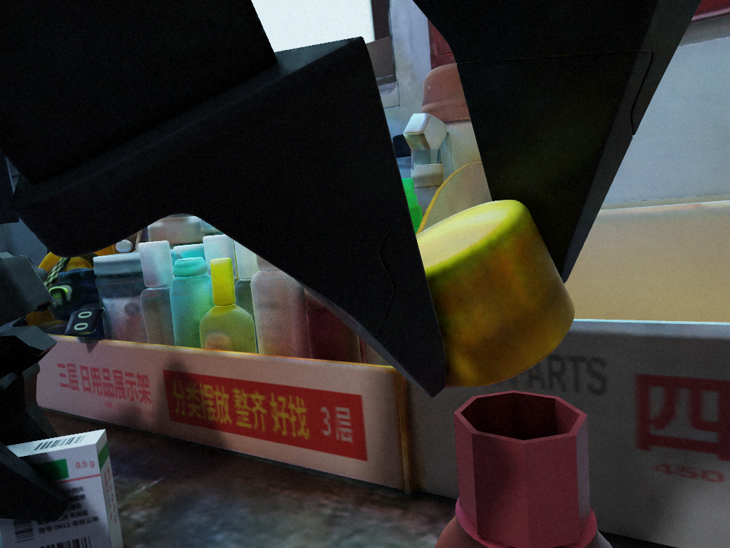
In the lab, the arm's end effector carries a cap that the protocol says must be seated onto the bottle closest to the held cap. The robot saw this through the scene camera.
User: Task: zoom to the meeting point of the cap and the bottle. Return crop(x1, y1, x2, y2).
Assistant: crop(260, 100, 640, 480)
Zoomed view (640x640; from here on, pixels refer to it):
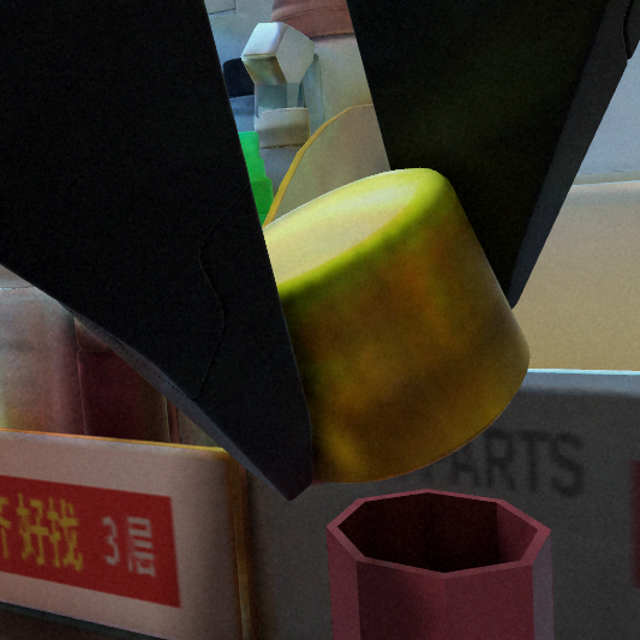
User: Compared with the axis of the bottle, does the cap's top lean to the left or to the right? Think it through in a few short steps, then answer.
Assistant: Lower end at (402, 405)
20 mm back along its center line: (332, 276)
If it were straight, that would be at (394, 252)
The difference has a component of 60.7 px to the left
At about 8.19 px/mm, that's 60.7 / 8.19 = 7.4 mm
Its top leans asin(7.4 / 20) = 22° that way, so its lower end points to the right
So: left
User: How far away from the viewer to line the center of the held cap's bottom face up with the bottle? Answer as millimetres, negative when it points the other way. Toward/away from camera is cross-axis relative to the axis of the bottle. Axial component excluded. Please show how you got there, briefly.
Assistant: Lower end at (402, 405), bottle at (434, 528)
Gap along the axis ≈ 17.7 mm
Pushed straight on, it lands at (408, 536)
Its miss has a component of 9.0 px toward the viewer
Scale that way ≈ 3.13 px/mm
Offset = 9.0 / 3.13 = 2.9 mm
So: 2.9
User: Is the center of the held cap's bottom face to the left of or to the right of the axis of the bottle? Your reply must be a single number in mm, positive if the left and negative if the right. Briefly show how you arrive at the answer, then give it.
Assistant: Lower end at (402, 405), bottle at (434, 528)
Gap along the axis ≈ 17.7 mm
Pushed straight on, it lands at (408, 536)
Its miss has a component of 26.5 px to the left
Scale that way ≈ 7.84 px/mm
Offset = 26.5 / 7.84 = 3.4 mm
So: 3.4
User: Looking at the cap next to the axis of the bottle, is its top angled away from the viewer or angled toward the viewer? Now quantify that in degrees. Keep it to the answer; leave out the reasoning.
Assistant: 16 deg toward
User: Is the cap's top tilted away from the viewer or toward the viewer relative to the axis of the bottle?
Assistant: toward
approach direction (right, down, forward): [0.08, 0.99, 0.11]
